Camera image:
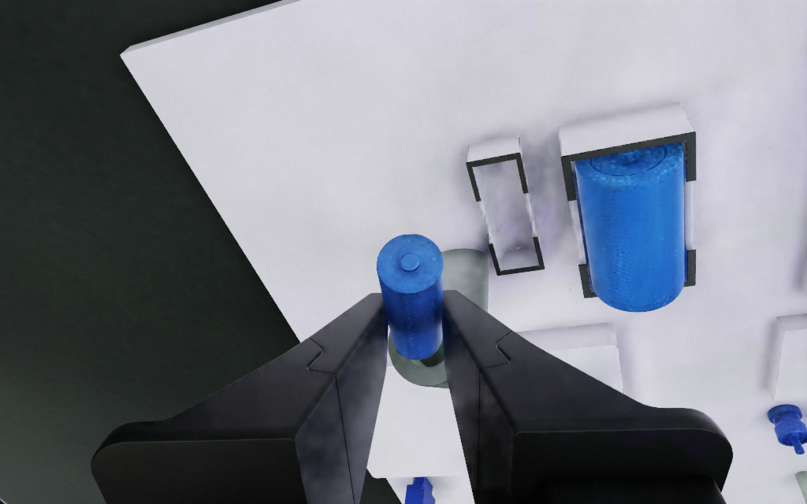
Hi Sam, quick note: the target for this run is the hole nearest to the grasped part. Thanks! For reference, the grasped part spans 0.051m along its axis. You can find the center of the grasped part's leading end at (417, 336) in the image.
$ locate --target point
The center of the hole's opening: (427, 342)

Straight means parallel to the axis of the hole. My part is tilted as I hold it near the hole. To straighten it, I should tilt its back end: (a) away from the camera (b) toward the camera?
a
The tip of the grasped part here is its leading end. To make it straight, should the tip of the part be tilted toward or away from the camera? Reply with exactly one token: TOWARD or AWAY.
TOWARD
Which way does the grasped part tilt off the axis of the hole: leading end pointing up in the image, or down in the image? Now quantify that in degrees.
down, 17°
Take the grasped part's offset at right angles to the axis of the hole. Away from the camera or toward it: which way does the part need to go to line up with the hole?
away
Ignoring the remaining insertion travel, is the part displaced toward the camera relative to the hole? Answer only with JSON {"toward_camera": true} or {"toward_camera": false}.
{"toward_camera": true}
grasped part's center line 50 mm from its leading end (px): (408, 261)
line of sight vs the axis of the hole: 17°
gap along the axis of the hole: 19.1 mm
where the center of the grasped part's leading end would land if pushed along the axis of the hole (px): (434, 343)
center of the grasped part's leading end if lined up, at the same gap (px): (409, 336)
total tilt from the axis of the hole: 19°
